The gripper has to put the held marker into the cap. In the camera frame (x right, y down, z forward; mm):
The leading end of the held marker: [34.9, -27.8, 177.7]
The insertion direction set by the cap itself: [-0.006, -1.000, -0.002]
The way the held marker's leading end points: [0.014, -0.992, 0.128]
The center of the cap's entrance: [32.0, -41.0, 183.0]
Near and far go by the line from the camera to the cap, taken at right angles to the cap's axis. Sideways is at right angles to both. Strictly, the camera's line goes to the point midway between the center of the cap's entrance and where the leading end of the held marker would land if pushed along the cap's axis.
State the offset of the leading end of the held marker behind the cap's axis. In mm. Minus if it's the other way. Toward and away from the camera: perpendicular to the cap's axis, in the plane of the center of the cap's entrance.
-5

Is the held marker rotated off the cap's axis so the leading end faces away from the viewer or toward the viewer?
Away

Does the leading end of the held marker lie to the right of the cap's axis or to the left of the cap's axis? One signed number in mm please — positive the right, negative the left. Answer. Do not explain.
4
